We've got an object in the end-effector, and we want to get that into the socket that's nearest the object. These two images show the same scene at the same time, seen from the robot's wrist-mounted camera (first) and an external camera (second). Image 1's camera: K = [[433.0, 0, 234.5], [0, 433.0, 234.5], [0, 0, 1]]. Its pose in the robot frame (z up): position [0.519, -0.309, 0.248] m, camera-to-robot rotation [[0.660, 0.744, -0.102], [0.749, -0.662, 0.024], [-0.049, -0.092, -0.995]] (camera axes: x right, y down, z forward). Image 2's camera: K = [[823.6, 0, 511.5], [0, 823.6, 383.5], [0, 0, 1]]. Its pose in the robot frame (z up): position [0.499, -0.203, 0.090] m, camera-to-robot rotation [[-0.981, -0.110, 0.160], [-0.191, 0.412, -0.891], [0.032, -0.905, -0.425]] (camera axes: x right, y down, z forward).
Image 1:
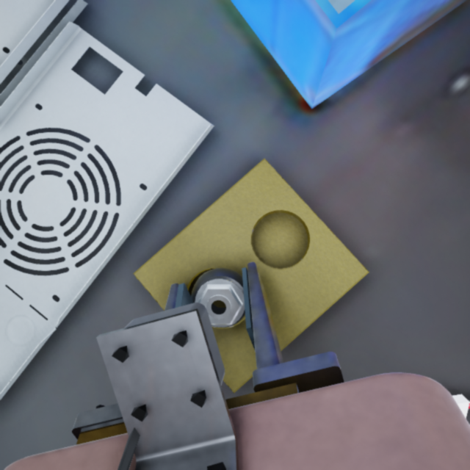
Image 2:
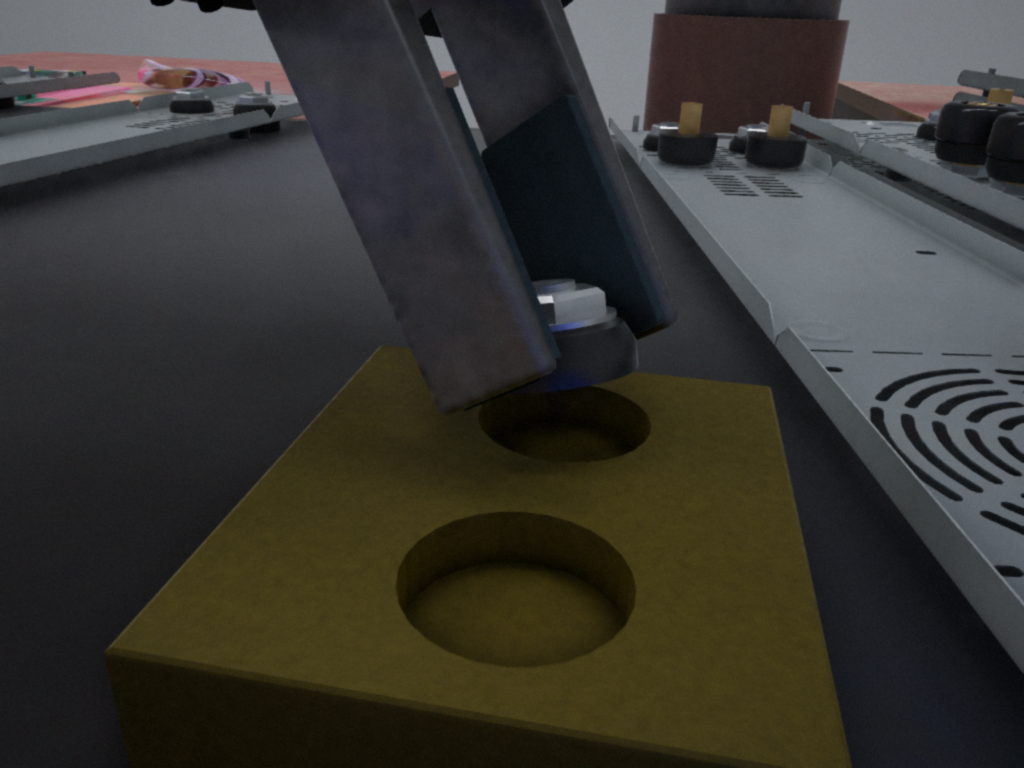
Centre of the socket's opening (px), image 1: (214, 297)
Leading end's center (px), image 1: (222, 296)
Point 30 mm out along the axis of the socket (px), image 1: (207, 301)
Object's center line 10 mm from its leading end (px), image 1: (219, 303)
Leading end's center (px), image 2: (549, 372)
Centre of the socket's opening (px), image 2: (564, 418)
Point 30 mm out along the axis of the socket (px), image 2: (575, 254)
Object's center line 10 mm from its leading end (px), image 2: (543, 313)
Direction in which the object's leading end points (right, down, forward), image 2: [0.11, 0.97, 0.20]
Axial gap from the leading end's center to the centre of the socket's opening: 11 mm
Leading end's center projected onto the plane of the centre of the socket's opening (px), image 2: (546, 427)
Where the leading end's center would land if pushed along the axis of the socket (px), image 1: (223, 295)
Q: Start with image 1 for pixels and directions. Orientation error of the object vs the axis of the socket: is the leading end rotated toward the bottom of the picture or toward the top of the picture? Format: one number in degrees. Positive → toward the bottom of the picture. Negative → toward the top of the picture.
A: -16
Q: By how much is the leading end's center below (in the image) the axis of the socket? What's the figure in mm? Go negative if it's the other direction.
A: -1
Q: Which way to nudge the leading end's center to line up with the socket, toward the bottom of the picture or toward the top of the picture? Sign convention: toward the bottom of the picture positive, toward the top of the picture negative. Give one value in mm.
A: 1
